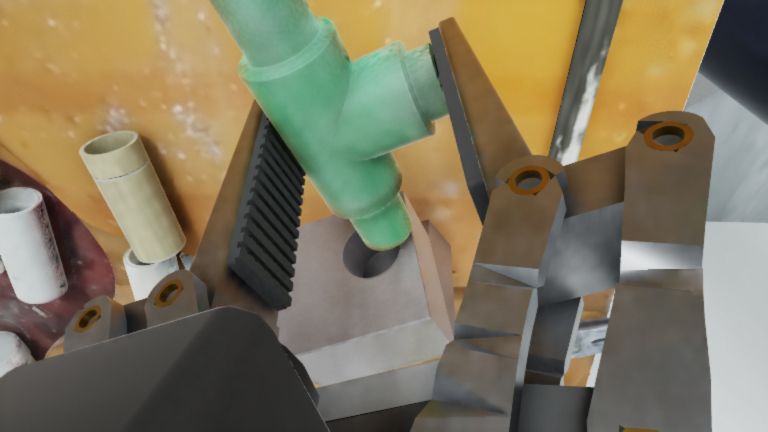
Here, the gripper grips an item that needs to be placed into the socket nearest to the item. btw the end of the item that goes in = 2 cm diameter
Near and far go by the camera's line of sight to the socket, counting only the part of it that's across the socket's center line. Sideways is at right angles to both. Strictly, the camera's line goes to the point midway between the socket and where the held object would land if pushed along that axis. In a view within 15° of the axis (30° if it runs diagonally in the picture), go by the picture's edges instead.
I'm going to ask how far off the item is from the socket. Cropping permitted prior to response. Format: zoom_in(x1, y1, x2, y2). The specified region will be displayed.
zoom_in(270, 40, 520, 290)
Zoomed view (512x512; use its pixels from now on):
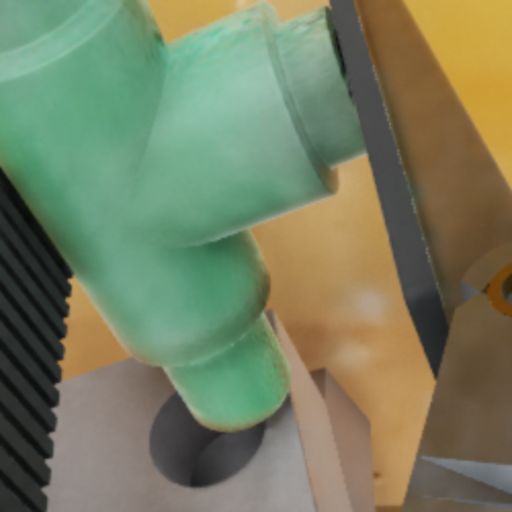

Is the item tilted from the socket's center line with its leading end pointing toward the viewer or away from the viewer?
Toward

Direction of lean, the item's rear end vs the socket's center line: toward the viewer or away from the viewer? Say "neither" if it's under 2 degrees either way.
Away

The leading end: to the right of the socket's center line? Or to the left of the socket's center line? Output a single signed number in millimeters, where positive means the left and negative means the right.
-10

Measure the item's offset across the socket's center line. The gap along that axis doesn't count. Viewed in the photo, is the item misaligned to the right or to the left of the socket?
Right

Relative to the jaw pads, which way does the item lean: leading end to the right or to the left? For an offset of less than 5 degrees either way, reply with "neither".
neither
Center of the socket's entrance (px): (206, 430)
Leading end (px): (240, 387)
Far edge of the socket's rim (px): (178, 389)
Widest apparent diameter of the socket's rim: 126 px
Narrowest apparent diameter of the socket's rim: 101 px
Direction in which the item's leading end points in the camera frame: [0.34, 0.60, 0.72]
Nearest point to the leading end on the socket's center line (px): (195, 416)
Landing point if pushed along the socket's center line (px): (250, 402)
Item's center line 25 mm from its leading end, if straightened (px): (188, 312)
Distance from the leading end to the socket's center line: 10 mm
